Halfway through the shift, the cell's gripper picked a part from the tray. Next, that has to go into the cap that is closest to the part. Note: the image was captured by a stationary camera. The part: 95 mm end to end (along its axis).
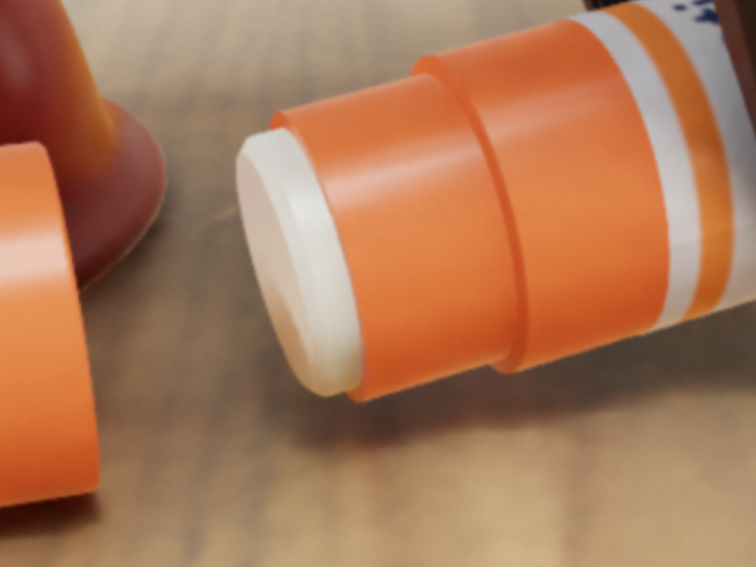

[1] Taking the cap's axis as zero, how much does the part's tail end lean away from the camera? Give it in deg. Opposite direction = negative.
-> -2

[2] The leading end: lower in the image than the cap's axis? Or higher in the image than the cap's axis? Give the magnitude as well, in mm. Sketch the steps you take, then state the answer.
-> Leading end at (274, 272), cap at (69, 318)
Gap along the axis ≈ 16.1 mm
Pushed straight in, it lands at (65, 299)
Its miss has a component of 19.5 px up in the image
Scale that way ≈ 13.48 px/mm
Offset = 19.5 / 13.48 = 1.4 mm
So: higher, 1.4 mm

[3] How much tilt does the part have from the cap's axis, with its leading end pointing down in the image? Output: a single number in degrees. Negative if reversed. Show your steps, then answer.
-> Leading end at (274, 272)
30 mm back along its center line: (623, 172)
If it were straight, that would be at (629, 225)
The difference has a component of 52.5 px up in the image
At about 12.32 px/mm, that's 52.5 / 12.32 = 4.3 mm
Its tail end leans asin(4.3 / 30) = 8° that way, so its leading end points down in the image
So: 8
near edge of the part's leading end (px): (297, 268)
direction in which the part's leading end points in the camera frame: [-0.93, 0.30, -0.21]
